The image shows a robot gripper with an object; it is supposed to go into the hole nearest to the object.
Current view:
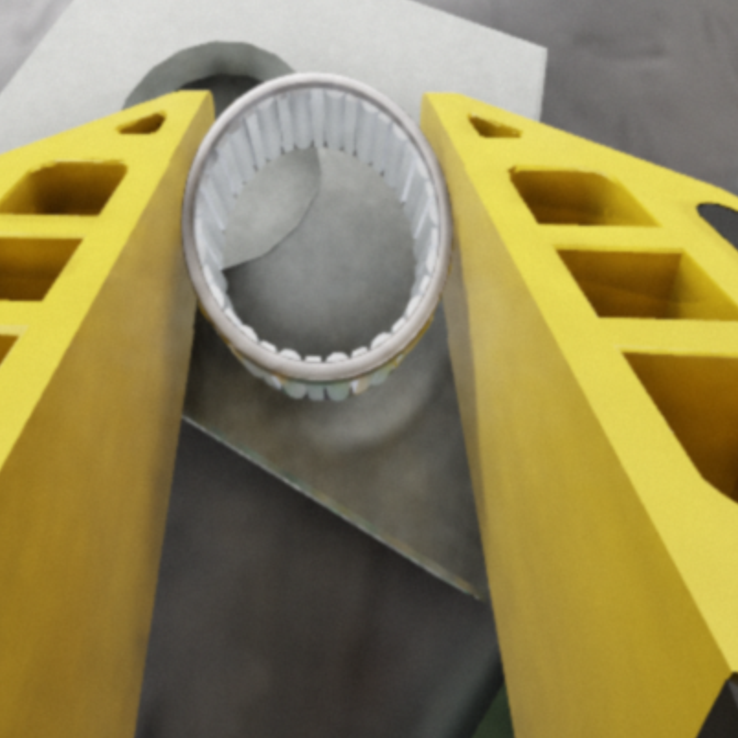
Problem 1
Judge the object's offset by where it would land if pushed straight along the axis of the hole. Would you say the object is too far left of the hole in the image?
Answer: No
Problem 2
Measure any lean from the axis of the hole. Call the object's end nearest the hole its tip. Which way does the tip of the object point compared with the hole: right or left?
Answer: Right
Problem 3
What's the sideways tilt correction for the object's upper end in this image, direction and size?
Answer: Right, 4°
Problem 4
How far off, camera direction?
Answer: 18.0 mm too close to the camera.
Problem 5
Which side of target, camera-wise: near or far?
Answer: Near.
